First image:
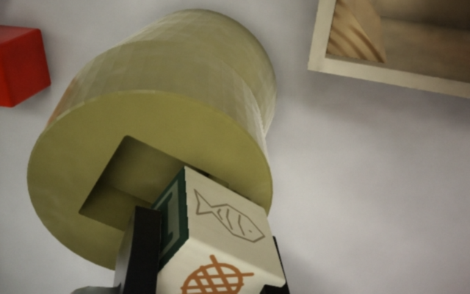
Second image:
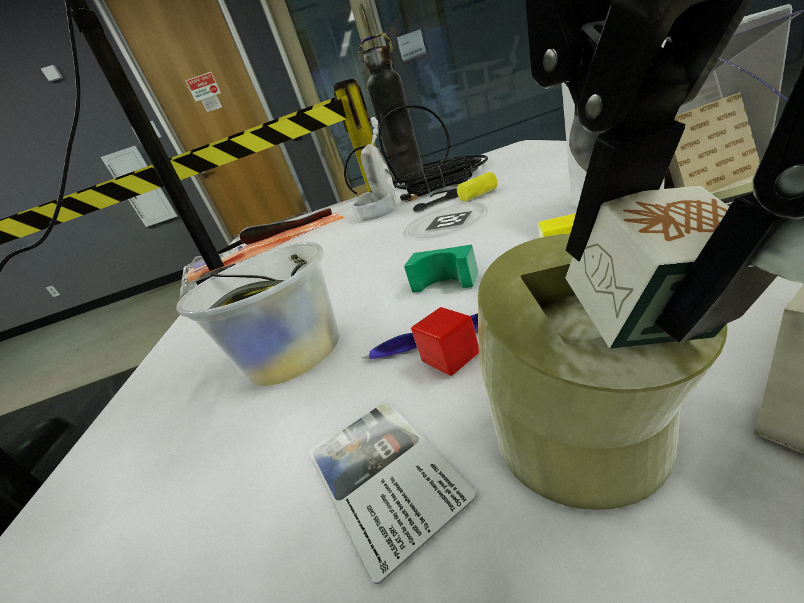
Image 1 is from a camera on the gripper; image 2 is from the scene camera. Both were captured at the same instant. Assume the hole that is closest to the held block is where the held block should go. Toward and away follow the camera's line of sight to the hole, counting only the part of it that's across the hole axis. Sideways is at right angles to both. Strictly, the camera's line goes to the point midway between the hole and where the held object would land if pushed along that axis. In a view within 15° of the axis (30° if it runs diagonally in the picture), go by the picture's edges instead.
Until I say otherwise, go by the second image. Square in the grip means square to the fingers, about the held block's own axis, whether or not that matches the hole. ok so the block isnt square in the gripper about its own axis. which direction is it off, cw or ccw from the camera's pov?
cw
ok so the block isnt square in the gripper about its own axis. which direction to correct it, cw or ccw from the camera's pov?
ccw
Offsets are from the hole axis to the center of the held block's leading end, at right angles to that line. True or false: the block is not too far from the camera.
True
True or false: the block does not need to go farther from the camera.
False
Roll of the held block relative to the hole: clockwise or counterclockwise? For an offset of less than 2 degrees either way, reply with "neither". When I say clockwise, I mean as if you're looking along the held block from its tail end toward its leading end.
Clockwise
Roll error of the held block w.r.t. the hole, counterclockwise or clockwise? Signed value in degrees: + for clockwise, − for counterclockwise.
5
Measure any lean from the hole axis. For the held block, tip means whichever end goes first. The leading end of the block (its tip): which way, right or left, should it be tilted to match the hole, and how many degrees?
Right, 5°
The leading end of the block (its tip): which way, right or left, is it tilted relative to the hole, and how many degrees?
Left, 5°
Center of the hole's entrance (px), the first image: (152, 198)
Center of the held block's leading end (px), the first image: (197, 220)
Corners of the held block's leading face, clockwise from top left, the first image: (183, 163), (265, 207), (208, 268), (128, 233)
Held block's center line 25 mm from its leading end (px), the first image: (202, 283)
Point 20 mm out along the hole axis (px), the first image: (145, 246)
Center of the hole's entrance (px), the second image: (589, 295)
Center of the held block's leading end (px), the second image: (632, 305)
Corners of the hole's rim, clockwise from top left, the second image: (519, 275), (608, 254), (675, 319), (565, 345)
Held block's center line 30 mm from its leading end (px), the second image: (680, 221)
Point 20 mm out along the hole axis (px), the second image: (602, 248)
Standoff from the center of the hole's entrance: 6.5 mm
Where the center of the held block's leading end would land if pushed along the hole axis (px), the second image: (626, 319)
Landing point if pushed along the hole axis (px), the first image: (197, 206)
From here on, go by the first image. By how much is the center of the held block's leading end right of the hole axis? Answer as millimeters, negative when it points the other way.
14.3
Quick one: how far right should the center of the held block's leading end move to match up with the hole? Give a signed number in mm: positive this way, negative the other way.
-14.3
